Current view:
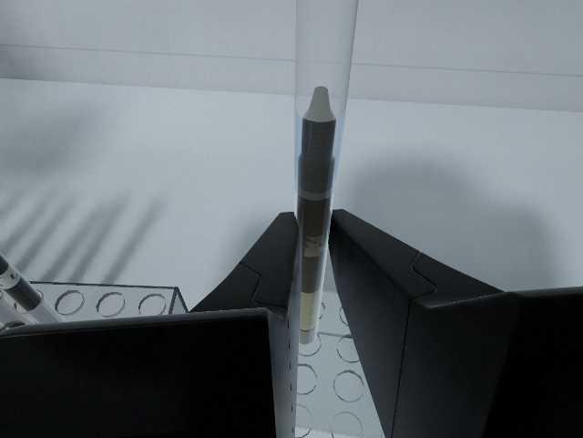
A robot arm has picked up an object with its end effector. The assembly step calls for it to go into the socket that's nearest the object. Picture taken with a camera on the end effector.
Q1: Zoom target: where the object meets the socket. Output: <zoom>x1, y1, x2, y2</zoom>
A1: <zoom>240, 300, 340, 400</zoom>
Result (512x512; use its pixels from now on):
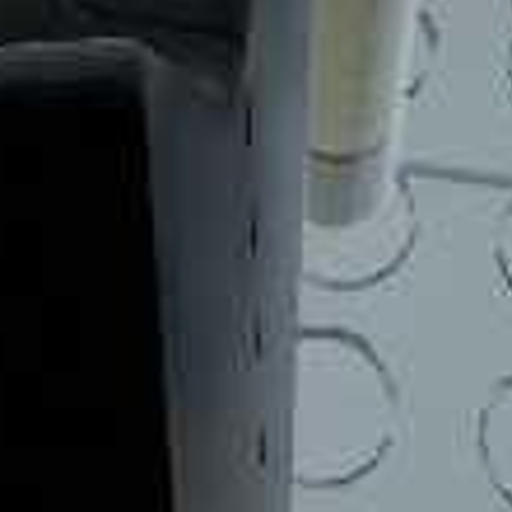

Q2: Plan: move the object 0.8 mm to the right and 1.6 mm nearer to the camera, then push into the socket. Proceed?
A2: No. That move goes the wrong way. Move the object 0.8 mm to the right and 1.6 mm further from the camera. Then push it straight in.

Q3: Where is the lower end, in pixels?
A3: x=334, y=175

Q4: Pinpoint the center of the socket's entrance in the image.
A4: x=343, y=212

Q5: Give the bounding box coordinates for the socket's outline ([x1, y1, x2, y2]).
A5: [273, 145, 413, 282]

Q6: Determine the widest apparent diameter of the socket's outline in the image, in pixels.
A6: 141

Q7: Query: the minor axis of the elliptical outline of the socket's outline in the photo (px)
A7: 136

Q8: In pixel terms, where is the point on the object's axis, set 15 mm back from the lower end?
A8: x=340, y=90

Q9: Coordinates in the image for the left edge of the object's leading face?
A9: x=273, y=172

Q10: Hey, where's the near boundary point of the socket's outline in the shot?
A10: x=341, y=283

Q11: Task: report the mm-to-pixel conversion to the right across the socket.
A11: 12.1

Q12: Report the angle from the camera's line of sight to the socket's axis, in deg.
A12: 22

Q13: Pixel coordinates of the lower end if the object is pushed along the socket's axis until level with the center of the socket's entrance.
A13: x=333, y=231
